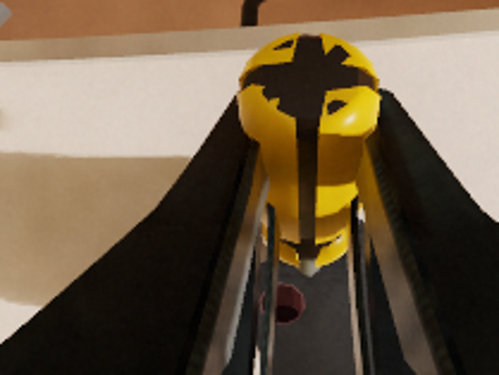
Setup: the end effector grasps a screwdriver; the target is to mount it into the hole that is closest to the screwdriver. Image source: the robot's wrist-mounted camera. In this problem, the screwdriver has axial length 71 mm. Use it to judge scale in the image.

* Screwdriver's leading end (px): (308, 269)
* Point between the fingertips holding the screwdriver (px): (307, 125)
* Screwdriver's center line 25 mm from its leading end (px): (307, 225)
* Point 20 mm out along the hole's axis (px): (279, 273)
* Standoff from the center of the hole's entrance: 7 mm
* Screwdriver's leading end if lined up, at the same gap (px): (281, 293)
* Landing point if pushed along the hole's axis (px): (308, 280)
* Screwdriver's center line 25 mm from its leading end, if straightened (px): (308, 221)
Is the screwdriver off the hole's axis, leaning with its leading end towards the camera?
No
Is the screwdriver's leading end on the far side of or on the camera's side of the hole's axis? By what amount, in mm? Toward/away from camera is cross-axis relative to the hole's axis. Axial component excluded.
5 mm to the far side
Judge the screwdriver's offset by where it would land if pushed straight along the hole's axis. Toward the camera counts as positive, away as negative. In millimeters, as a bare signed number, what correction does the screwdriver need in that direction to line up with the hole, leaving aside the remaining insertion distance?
5
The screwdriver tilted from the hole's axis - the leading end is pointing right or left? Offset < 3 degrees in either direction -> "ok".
ok
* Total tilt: 2.0 degrees
